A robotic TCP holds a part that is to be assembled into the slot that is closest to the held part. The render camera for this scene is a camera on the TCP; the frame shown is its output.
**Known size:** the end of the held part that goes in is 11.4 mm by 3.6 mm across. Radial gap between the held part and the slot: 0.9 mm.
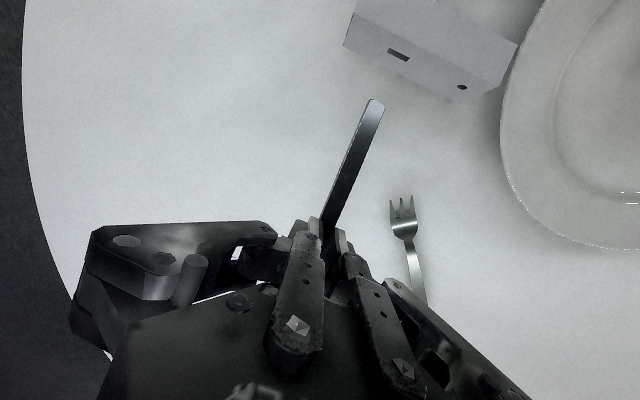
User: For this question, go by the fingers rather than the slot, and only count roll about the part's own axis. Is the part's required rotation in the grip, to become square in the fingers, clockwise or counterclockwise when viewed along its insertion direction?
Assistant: Counterclockwise

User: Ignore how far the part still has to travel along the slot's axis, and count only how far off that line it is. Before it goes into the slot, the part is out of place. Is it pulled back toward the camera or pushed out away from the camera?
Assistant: Pushed out

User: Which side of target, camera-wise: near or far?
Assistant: Far.

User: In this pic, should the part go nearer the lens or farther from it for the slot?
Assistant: Nearer

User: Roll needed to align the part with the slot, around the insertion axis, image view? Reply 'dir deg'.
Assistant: ccw 10.8

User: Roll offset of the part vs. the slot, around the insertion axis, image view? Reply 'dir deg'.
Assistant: cw 10.8

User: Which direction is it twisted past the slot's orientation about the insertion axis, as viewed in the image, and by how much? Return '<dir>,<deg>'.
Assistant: clockwise,10.8

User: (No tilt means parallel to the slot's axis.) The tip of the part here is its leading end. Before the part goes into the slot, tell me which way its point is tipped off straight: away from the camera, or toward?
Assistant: Away

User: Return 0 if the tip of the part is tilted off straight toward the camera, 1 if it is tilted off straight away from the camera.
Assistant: 1

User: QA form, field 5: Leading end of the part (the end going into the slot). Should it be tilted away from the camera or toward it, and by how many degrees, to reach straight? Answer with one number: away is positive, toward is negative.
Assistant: -3.4°
